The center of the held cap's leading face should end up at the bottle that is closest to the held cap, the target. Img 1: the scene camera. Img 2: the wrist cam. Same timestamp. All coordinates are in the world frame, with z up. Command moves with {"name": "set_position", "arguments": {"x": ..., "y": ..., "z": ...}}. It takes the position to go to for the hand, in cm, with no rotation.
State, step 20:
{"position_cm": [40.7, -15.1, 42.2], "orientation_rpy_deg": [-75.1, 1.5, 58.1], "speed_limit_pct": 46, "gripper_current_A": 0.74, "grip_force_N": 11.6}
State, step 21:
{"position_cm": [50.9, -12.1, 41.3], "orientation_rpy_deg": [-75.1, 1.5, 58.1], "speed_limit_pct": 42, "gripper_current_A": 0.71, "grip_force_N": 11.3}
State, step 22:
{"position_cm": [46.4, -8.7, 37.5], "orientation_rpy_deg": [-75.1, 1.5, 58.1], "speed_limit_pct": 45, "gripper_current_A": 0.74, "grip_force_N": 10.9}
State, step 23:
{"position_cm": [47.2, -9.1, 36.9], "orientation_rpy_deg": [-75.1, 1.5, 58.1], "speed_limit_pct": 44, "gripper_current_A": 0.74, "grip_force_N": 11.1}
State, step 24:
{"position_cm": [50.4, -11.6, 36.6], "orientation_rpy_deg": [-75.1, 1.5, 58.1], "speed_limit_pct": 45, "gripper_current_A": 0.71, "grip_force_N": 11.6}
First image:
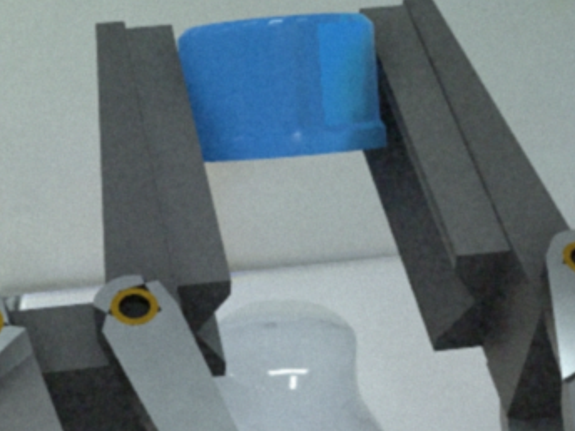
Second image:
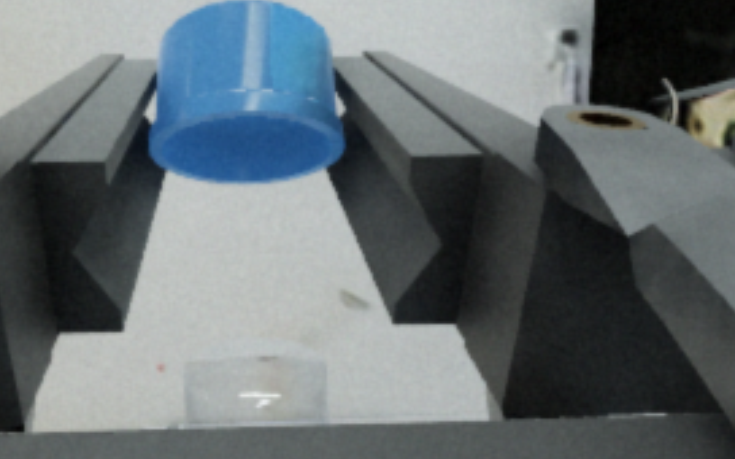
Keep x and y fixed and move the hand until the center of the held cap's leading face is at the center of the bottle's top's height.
{"name": "set_position", "arguments": {"x": 50.4, "y": -11.6, "z": 32.7}}

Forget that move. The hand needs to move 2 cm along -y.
{"name": "set_position", "arguments": {"x": 50.4, "y": -13.6, "z": 36.6}}

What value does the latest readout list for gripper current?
0.71 A
